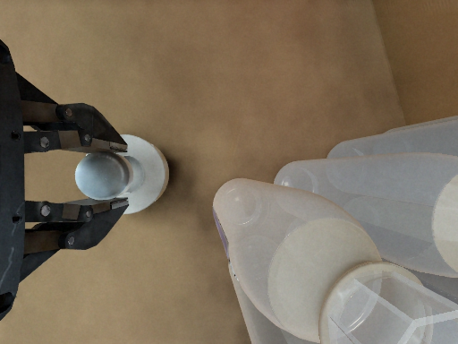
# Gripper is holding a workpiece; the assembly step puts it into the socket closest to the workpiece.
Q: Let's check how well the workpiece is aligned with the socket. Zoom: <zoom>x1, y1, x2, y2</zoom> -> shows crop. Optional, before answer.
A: <zoom>60, 120, 170, 230</zoom>
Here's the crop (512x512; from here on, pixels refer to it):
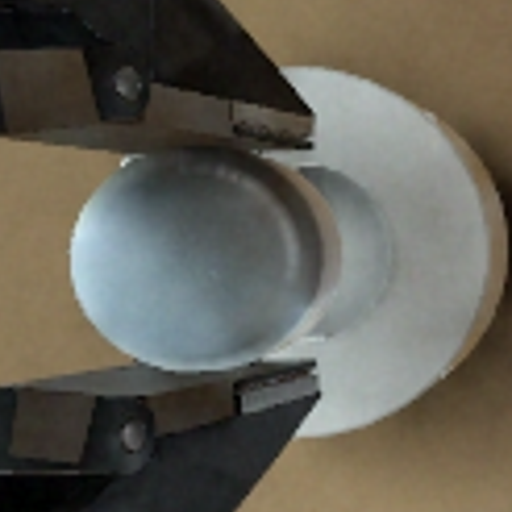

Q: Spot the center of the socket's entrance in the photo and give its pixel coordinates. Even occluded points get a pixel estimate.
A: [298, 252]

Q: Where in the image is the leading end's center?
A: [230, 256]

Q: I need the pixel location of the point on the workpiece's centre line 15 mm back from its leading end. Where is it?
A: [201, 258]

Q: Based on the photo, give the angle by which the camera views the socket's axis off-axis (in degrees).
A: 17 degrees

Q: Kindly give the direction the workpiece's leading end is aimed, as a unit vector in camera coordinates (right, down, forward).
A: [-0.25, 0.00, 0.97]

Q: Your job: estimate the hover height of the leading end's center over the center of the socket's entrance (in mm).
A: 34.9 mm

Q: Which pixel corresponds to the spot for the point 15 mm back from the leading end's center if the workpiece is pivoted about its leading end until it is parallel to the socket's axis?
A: [188, 259]

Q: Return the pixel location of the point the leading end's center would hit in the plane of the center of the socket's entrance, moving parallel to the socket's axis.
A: [302, 251]

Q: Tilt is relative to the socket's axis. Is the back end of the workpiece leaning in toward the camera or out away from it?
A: toward

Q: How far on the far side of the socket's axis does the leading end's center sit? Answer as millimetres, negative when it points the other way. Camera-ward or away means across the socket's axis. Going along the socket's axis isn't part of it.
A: -0.8

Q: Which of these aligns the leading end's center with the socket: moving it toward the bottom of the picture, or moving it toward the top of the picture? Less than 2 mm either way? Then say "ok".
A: ok
